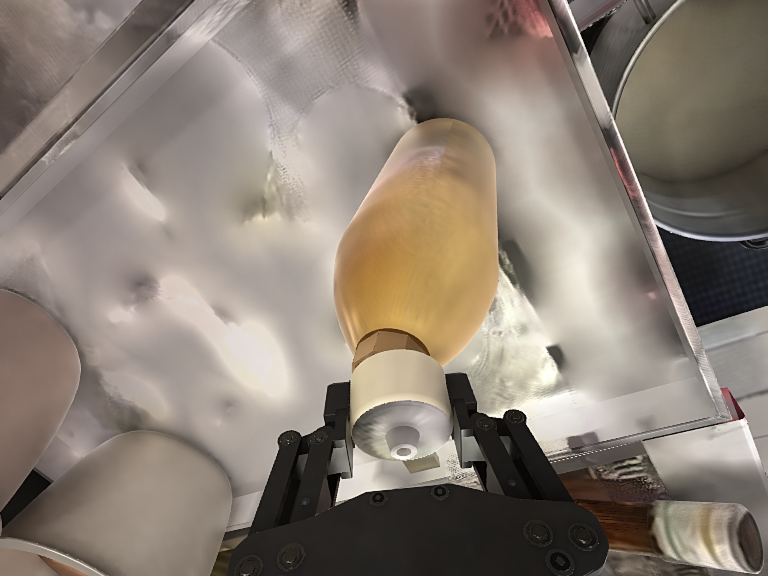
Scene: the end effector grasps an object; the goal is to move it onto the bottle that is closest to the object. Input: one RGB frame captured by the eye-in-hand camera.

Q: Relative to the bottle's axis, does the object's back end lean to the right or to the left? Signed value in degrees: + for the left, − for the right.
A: -13

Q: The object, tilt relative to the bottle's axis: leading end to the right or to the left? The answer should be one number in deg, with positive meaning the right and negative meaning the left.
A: -13

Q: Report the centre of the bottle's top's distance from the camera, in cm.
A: 18.8 cm

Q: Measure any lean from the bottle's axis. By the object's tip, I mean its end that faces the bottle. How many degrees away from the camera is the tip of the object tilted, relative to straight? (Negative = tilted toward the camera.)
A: -2°

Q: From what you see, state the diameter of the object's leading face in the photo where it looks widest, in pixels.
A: 95 px

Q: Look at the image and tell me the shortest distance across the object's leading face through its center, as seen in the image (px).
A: 64 px

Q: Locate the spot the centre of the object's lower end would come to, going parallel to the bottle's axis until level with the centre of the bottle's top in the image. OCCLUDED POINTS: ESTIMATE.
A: (399, 370)

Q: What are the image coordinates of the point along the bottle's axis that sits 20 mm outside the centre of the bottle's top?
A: (377, 418)

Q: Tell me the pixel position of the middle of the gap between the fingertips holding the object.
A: (398, 390)

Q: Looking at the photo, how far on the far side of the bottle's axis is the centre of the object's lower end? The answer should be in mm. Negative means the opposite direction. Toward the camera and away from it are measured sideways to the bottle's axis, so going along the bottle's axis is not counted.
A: -7

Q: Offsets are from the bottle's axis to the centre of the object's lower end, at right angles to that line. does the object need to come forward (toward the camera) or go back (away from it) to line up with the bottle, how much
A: back, 7 mm

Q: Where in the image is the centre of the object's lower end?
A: (397, 381)

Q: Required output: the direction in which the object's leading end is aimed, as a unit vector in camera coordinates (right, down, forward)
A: [-0.04, -0.60, 0.80]

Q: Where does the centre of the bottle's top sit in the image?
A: (386, 380)

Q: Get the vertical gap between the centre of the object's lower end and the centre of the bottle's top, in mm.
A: 6 mm

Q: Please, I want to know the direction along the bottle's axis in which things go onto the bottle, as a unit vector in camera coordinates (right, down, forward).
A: [0.18, -0.53, 0.83]

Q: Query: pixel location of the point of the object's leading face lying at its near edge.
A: (406, 346)
